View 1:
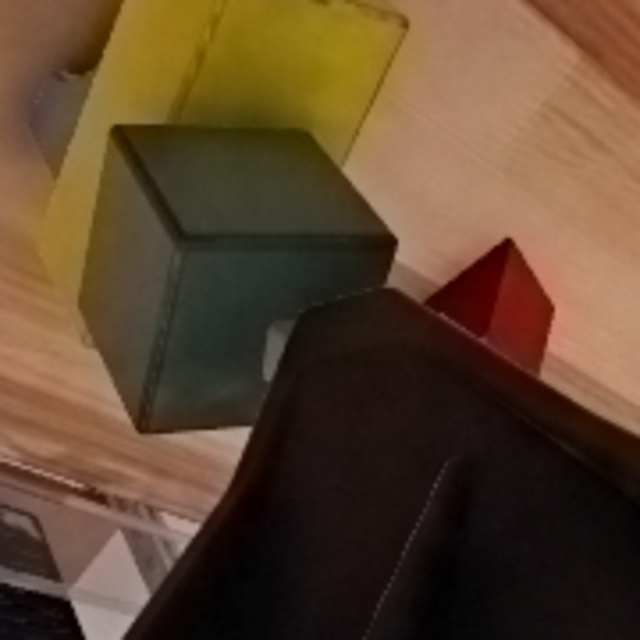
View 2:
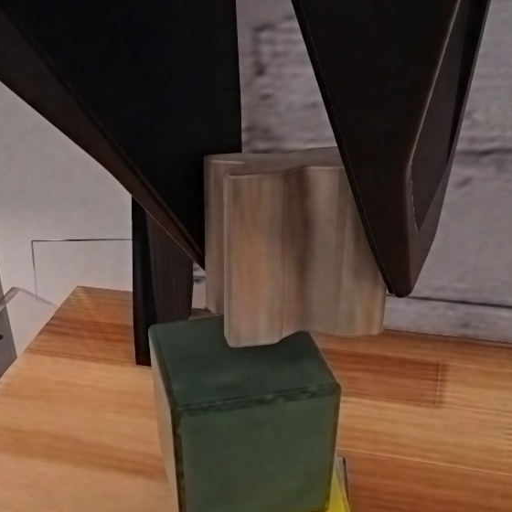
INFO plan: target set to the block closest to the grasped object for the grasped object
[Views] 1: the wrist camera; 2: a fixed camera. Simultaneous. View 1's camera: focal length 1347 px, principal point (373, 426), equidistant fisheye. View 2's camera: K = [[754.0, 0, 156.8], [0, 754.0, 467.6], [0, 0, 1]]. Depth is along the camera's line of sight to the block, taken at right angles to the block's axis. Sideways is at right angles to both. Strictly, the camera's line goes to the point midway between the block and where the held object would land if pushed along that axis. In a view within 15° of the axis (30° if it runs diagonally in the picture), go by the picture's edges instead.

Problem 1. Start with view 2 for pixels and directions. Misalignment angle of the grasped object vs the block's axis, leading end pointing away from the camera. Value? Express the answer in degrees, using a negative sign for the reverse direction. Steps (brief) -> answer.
If it were straight, the grasped object would be seen about 59° from end-on
It's seen about 72° from end-on
Its rear end leans 72 - 59 = 13° further from the camera, so its leading end points nearer to the camera
Answer: -13
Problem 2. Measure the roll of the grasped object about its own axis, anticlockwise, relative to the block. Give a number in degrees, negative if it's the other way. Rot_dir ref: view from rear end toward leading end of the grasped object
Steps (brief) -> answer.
Across its leading end, its midline runs from (215, 325) to (360, 312)
Matched to the block, that would run from (215, 325) to (360, 311)
So it's rolled about 1° clockwise
Answer: -1
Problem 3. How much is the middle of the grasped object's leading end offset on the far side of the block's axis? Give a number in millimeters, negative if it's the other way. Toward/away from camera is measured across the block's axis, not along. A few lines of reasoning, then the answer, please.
View 2: leading end at (288, 318), block at (238, 351)
View 1: leading end at (341, 405), block at (269, 340)
Let g be the gap along the axis, d the offset away from view 2's camera, and s the offset to the right in view 2
s ≈ 8.4 mm
In view 2 it looks 5.5 mm out along the axis: 0.84 g + 0.55 d - 0.02 s = 5.5
In view 1 it looks 11.4 mm out along the axis: 0.69 g - 0.42 d + 0.59 s = 11.4
Solving: g = 8.1 mm, d = -2.1 mm
Answer: -2.1
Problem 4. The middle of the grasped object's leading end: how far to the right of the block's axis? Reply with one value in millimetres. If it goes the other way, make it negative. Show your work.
Leading end at (288, 318), block at (238, 351)
Gap along the axis ≈ 8.1 mm
Pushed straight on, it lands at (286, 359)
Its miss has a component of 47.7 px to the right
Scale that way ≈ 5.71 px/mm
Offset = 47.7 / 5.71 = 8.4 mm
Answer: +8.4
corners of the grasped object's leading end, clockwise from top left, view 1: (265, 319), (444, 311), (407, 480), (237, 501)
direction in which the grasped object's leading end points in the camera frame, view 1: [-0.51, -0.44, 0.74]
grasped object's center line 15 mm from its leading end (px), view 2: (291, 226)
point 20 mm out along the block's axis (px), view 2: (239, 246)
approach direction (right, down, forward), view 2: [0.07, 0.75, 0.66]
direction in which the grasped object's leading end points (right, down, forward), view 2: [0.05, 0.87, 0.49]
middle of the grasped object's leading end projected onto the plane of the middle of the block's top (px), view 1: (315, 366)
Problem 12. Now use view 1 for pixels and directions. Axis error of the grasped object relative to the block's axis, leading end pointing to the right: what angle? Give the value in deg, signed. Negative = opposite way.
-10
